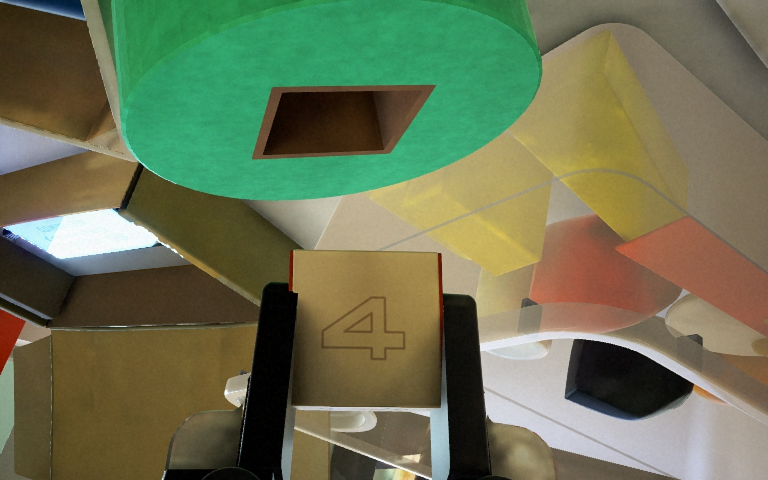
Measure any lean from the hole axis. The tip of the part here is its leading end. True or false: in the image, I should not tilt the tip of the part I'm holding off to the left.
False
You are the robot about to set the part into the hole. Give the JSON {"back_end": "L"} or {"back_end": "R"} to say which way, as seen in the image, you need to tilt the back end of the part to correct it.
{"back_end": "R"}
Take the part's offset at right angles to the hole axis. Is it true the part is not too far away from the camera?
Yes
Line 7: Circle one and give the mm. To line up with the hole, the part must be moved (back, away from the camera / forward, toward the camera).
Back, away from the camera, 8.1 mm
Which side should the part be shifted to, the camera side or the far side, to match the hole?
The far side, 8.1 mm.
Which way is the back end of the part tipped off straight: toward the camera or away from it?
The back end is tipped away from the camera.
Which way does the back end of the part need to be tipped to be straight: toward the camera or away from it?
The back end needs to be tipped toward the camera.
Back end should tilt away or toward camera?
toward
